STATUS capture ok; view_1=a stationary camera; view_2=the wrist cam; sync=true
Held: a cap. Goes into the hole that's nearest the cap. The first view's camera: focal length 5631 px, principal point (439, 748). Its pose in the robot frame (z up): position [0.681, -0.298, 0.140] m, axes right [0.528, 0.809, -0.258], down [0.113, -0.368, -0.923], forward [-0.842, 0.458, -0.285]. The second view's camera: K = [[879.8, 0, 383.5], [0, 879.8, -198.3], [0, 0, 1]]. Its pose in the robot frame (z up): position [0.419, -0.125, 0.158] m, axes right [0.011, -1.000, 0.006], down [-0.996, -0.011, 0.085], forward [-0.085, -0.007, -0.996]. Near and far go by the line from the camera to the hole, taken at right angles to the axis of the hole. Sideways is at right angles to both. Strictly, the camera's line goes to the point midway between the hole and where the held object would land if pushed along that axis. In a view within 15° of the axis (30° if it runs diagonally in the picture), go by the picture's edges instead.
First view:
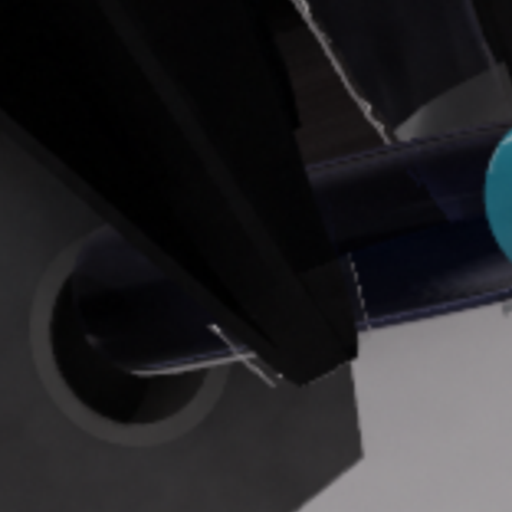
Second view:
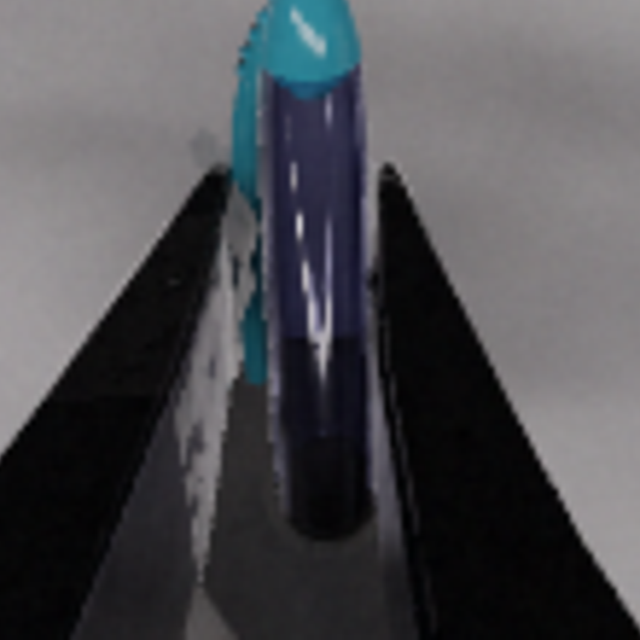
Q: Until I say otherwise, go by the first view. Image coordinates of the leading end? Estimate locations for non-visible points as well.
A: (145, 292)

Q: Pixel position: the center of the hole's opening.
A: (131, 336)

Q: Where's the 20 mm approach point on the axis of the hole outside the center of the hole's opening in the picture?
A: (252, 292)

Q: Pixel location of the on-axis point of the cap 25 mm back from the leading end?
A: (314, 254)

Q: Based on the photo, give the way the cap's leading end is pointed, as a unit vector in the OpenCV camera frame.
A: [-0.50, 0.03, 0.86]

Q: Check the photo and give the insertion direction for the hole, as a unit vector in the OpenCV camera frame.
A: [-0.46, 0.09, 0.88]

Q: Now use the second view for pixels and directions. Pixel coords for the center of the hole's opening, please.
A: (329, 484)

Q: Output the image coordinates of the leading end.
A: (325, 482)

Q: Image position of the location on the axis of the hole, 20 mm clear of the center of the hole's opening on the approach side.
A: (328, 360)

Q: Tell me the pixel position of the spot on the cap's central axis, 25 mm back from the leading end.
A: (320, 306)

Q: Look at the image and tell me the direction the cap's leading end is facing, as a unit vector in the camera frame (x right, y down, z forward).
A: [0.01, 0.97, 0.23]

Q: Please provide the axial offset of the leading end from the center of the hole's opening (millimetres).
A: 4.1

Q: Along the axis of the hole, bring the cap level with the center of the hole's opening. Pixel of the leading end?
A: (325, 507)

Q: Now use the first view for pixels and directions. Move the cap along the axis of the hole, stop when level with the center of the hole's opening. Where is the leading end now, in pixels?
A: (121, 301)

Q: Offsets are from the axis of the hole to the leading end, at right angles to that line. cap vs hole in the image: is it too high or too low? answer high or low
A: high

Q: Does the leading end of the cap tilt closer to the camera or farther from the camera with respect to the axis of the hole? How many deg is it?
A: 1° closer
